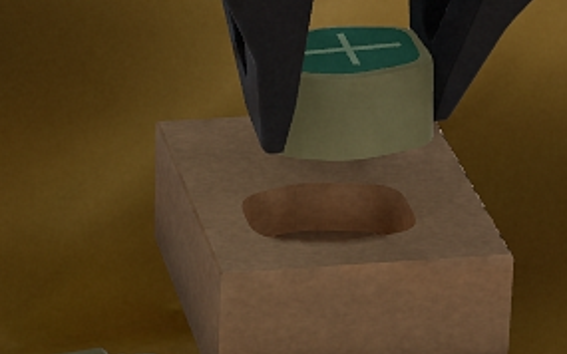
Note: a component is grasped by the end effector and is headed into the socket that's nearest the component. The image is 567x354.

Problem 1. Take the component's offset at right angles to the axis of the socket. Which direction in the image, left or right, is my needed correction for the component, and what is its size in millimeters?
Left, 2.8 mm
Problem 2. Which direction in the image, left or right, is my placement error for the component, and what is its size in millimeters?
Right, 2.8 mm
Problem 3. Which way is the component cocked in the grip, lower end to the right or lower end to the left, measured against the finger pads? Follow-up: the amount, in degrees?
Left, 1 degree
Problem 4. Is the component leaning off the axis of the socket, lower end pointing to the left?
No
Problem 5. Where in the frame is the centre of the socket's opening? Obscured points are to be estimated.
(328, 212)
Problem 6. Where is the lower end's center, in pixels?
(346, 131)
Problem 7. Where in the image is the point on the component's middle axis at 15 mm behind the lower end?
(346, 55)
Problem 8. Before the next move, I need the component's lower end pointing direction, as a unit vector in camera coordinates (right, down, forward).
[0.01, 0.90, 0.44]
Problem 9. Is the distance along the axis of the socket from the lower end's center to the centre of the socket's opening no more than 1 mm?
No
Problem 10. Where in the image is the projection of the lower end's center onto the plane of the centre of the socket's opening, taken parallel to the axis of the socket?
(343, 206)
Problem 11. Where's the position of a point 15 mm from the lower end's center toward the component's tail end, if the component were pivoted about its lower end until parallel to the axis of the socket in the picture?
(349, 55)
